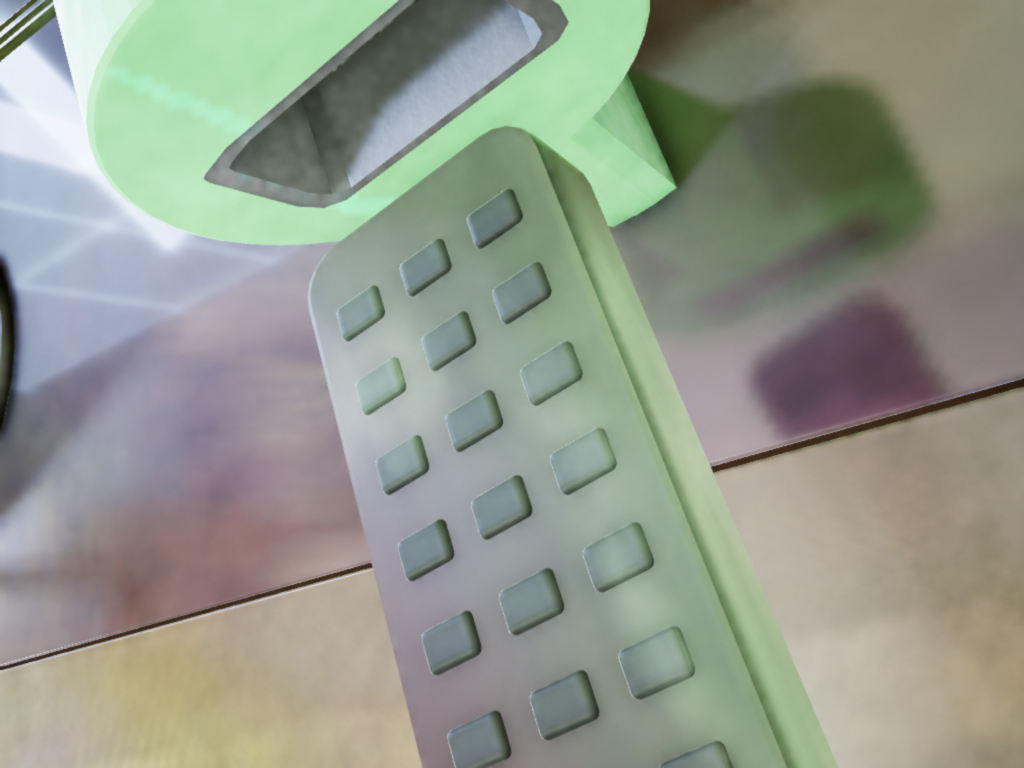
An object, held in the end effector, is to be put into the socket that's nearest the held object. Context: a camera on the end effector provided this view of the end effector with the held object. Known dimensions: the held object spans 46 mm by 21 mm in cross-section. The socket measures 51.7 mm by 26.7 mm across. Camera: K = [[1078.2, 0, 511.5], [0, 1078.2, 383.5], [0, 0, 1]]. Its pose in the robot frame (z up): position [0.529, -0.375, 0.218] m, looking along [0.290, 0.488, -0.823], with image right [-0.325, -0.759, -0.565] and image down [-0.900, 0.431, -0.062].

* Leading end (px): (439, 213)
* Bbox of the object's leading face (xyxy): [310, 114, 568, 295]
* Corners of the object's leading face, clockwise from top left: (310, 259), (501, 114), (568, 166), (386, 295)
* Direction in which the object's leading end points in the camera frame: [-0.29, -0.84, 0.46]

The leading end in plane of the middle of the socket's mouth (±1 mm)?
No
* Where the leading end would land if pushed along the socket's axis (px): (402, 109)

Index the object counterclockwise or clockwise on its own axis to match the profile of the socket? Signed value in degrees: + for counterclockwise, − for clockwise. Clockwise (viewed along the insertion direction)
4

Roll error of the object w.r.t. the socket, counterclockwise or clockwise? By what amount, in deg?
Clockwise, 4°

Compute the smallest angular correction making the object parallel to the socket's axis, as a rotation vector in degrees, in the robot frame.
[0, -10, -5]

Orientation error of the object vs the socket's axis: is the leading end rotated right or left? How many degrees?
Right, 1°

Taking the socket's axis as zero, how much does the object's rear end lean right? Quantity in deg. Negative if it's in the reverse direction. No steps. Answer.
-1

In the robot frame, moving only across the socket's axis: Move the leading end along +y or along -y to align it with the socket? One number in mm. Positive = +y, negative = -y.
-0.4

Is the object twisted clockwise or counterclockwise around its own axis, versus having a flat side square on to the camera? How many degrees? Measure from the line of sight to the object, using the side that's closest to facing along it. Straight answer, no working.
Counterclockwise, 28°

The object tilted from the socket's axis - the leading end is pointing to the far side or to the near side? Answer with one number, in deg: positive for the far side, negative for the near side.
11

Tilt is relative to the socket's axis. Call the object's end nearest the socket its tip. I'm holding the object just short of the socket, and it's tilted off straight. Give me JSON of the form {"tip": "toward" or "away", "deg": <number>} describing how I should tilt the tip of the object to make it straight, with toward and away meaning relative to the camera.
{"tip": "toward", "deg": 11}

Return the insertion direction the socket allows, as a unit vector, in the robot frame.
[1.00, 0.00, 0.00]

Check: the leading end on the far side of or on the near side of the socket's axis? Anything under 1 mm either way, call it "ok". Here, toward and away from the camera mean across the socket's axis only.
Far side

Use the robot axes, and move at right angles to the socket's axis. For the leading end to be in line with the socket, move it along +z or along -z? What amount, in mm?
+z, 4.6 mm
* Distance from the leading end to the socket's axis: 4.6 mm
